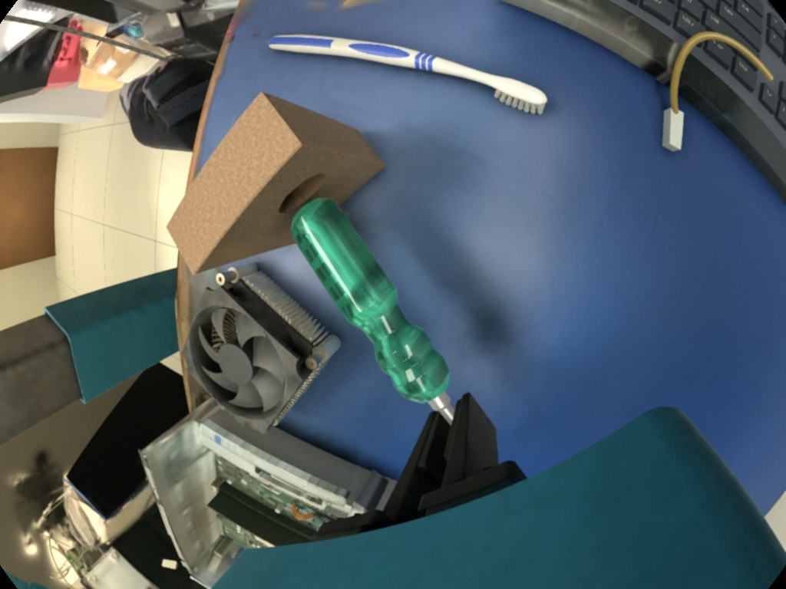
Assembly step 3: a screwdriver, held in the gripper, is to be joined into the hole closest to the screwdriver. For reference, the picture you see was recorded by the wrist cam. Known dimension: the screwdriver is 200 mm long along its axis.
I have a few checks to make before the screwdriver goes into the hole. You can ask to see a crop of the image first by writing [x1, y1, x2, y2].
[250, 110, 480, 340]
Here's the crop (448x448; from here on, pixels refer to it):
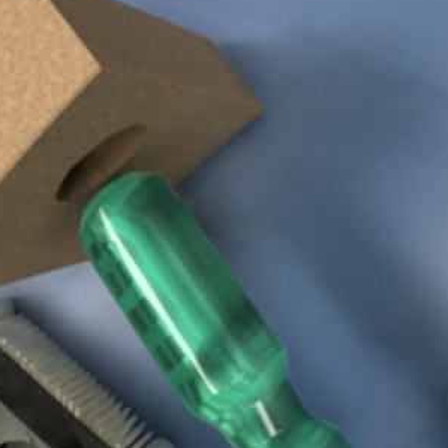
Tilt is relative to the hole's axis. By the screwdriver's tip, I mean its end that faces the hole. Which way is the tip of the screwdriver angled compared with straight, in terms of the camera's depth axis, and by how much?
Away from the camera, 4°
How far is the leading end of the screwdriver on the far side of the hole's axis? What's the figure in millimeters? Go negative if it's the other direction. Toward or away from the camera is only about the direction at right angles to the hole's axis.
9.1
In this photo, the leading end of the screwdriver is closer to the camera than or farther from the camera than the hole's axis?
Farther
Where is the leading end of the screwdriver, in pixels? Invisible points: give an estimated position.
x=111, y=196
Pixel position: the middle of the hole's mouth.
x=101, y=163
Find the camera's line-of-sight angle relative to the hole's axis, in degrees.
70 degrees
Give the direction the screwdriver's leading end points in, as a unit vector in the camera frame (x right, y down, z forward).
[-0.58, -0.81, 0.01]
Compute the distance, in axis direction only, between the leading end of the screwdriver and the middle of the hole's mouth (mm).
4.7 mm
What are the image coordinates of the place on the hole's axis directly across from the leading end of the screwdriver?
x=113, y=179
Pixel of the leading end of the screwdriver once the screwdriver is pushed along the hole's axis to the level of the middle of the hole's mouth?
x=99, y=180
